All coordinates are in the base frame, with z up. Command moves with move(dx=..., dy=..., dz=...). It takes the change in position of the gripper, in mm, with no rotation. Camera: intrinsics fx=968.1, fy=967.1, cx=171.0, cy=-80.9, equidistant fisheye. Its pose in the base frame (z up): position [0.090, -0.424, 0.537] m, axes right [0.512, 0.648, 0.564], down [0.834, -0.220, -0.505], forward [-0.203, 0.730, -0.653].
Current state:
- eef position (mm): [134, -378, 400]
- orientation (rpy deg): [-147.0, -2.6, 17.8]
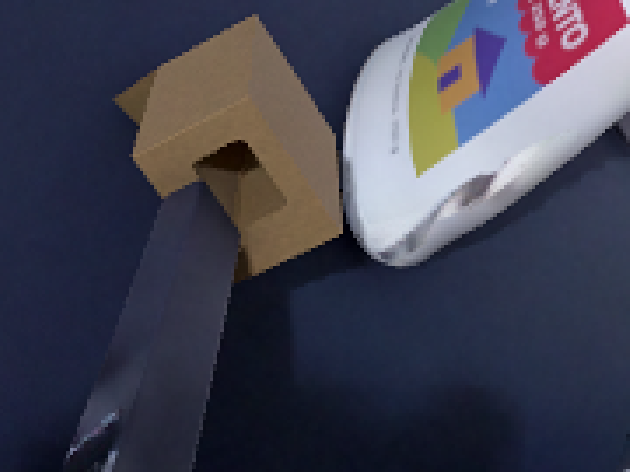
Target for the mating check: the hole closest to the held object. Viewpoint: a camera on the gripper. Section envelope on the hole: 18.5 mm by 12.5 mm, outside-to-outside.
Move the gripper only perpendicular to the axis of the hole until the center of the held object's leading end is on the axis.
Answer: move(dx=-1, dy=4, dz=9)
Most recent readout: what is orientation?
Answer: [-147.0, -2.6, 17.8]
